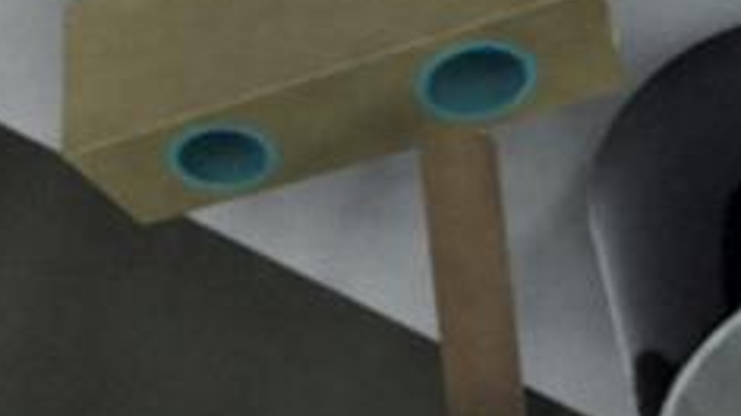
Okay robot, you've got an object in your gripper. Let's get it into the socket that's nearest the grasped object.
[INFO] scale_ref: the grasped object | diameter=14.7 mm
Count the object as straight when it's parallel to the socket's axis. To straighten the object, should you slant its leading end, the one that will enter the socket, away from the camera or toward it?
toward

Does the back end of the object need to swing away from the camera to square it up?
Yes

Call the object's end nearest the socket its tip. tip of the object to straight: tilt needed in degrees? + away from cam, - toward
-7°

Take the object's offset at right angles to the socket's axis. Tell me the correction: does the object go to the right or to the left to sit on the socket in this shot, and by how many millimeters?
To the right, 4.6 millimeters
